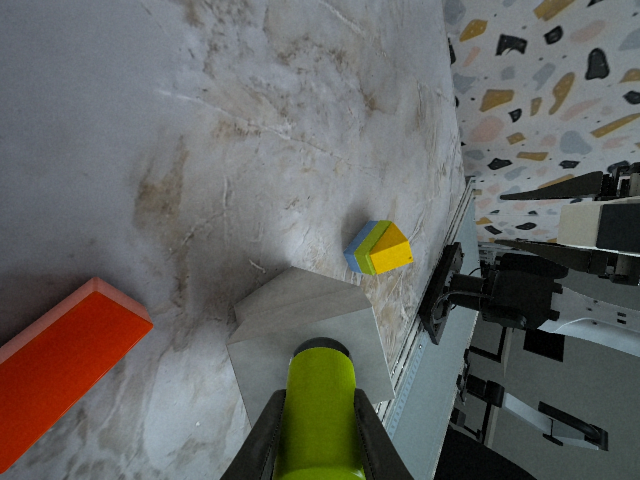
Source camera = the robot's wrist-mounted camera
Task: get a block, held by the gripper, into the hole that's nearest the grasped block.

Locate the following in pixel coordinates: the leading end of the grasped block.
(321, 368)
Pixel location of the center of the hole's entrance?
(321, 368)
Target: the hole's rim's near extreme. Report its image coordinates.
(321, 336)
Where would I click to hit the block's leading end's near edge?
(320, 345)
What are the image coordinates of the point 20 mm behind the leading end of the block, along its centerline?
(320, 421)
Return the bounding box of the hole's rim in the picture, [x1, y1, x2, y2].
[289, 337, 353, 399]
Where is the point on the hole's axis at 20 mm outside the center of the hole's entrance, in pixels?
(322, 400)
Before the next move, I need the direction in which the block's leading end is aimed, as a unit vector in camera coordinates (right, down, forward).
[0.01, -0.41, 0.91]
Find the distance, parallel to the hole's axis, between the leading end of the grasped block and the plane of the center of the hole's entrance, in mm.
11 mm
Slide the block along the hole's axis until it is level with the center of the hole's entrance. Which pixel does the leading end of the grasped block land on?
(321, 354)
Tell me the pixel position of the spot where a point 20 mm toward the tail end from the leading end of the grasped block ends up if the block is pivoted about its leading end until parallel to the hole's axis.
(321, 405)
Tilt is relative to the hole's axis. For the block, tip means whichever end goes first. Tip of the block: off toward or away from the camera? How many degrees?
Toward, 20°
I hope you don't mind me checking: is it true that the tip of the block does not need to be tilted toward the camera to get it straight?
Yes
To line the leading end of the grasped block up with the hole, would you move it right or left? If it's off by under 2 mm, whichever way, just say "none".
none
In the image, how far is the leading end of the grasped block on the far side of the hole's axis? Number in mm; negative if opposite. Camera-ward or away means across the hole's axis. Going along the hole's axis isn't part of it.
-7
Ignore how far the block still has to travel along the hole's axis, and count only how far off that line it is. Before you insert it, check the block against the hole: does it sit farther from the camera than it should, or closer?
Closer
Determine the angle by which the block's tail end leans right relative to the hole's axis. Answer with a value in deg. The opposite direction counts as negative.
-1
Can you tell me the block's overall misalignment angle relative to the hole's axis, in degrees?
20
